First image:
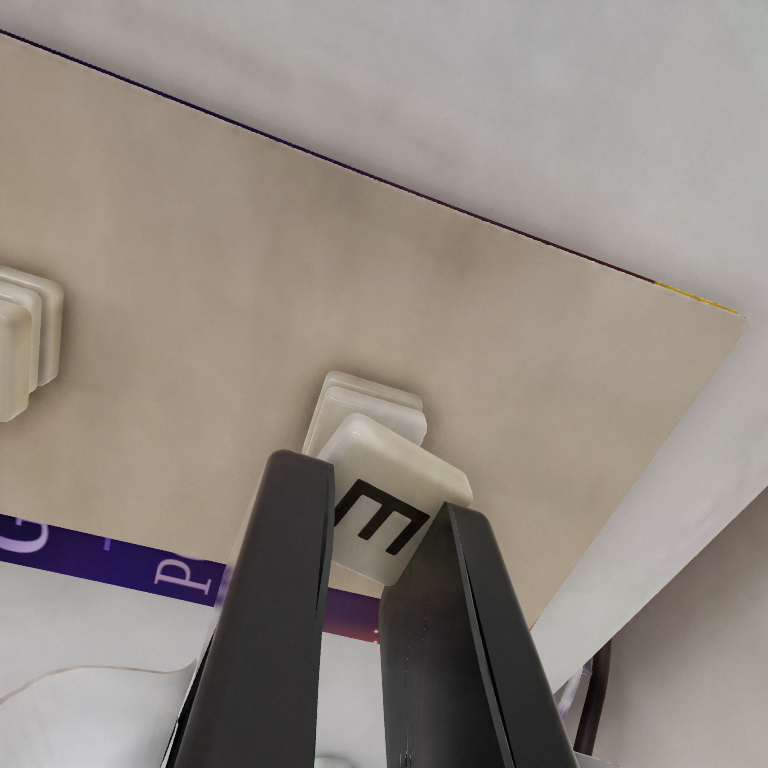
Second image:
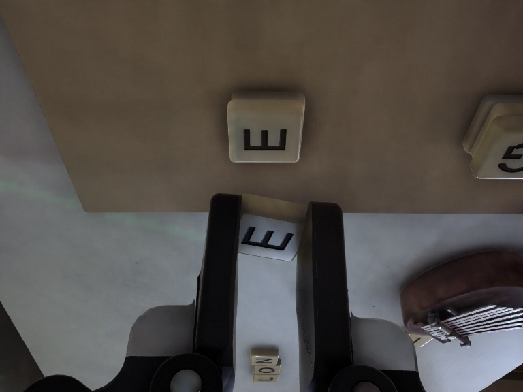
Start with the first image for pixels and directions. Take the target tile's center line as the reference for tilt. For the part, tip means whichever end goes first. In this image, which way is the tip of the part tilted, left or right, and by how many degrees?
Left, 2 degrees
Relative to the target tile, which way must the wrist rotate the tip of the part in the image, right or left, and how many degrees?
Right, 2 degrees
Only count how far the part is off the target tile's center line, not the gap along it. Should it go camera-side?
No.
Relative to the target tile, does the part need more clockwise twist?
No.
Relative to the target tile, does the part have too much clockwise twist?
Yes.
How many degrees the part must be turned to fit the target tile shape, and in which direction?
16° counterclockwise
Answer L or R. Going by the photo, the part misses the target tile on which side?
R
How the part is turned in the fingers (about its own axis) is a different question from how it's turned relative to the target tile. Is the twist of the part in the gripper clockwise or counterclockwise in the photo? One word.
clockwise
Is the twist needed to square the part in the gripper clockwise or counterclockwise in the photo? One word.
counterclockwise
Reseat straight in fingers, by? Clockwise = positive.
-12°
